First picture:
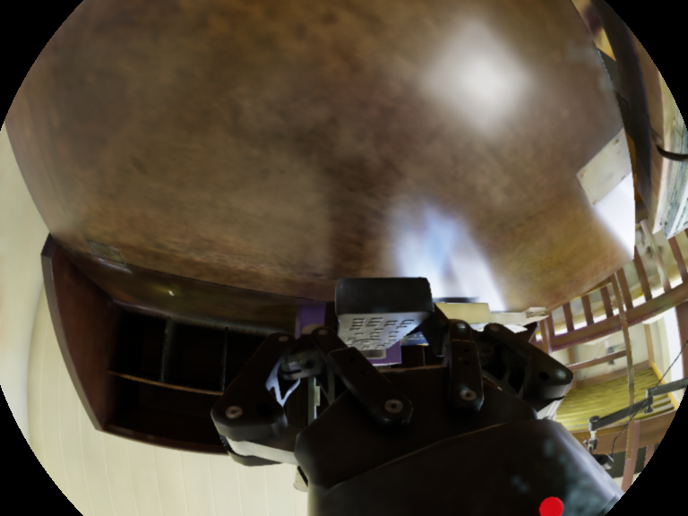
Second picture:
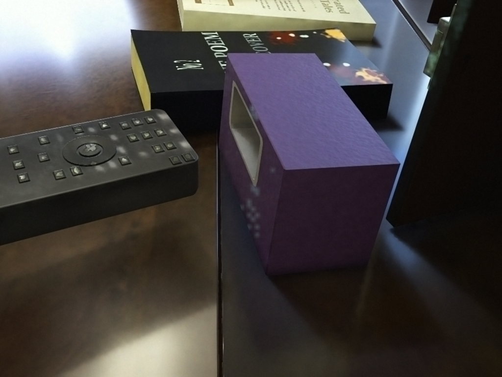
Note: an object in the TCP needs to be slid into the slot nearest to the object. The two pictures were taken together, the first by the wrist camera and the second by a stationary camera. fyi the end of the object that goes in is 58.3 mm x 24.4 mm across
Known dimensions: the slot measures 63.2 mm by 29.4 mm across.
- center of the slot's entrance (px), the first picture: (358, 346)
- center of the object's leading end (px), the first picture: (360, 339)
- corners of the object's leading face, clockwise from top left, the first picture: (334, 330), (384, 329), (385, 349), (334, 350)
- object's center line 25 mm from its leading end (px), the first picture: (363, 335)
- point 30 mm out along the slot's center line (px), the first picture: (368, 342)
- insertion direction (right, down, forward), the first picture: [-0.28, 0.43, 0.86]
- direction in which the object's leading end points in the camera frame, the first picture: [-0.06, 0.49, 0.87]
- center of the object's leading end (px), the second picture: (181, 148)
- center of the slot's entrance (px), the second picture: (243, 131)
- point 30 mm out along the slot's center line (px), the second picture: (193, 133)
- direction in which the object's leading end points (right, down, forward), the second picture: [0.89, -0.24, 0.40]
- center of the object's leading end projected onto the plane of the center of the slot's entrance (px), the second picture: (248, 145)
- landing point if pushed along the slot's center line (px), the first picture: (349, 344)
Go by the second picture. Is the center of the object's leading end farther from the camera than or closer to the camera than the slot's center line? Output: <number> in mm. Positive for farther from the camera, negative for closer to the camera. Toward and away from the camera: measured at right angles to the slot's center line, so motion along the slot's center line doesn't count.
-9.4
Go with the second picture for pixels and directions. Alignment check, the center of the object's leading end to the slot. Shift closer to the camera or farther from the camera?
farther
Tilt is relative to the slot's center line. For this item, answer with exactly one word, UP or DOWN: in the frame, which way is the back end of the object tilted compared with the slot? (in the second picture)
DOWN
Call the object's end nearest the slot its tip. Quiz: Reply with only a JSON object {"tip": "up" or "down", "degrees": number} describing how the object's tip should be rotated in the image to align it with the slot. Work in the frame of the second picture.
{"tip": "down", "degrees": 10}
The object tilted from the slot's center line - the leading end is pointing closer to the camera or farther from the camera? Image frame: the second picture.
farther
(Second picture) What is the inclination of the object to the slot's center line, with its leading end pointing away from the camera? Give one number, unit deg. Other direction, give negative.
10
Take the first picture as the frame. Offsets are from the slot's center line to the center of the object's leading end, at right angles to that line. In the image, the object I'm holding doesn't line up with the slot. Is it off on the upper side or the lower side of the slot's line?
upper
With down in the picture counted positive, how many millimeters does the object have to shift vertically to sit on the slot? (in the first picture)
6.1 mm
